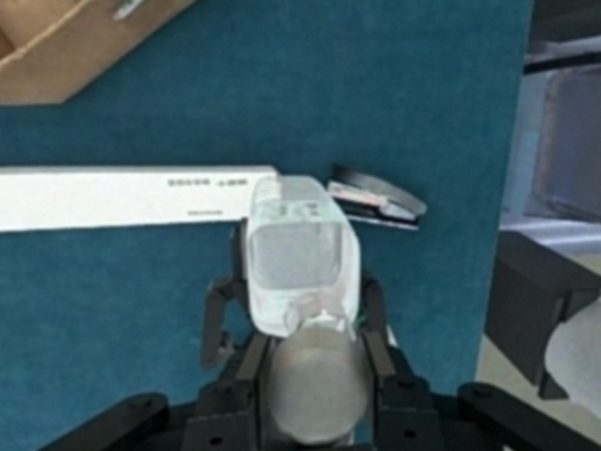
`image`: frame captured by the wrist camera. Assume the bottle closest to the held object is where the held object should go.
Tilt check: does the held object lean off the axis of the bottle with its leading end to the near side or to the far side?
Far side
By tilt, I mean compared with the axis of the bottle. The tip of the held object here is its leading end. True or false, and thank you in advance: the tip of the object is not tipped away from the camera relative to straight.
False
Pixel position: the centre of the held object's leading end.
(317, 369)
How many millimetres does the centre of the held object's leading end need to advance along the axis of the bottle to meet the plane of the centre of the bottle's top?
18.6 mm
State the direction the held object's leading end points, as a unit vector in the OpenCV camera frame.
[-0.06, -0.16, 0.99]
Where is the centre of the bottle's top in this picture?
(323, 340)
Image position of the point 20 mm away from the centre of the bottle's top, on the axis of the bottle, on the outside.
(331, 371)
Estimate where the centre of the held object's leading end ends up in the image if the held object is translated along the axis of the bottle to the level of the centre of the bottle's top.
(311, 341)
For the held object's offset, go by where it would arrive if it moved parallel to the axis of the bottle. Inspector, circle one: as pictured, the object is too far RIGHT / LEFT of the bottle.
Left
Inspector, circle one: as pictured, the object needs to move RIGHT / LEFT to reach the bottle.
Right
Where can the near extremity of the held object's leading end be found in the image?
(308, 326)
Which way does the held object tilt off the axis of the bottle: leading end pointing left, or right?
Right
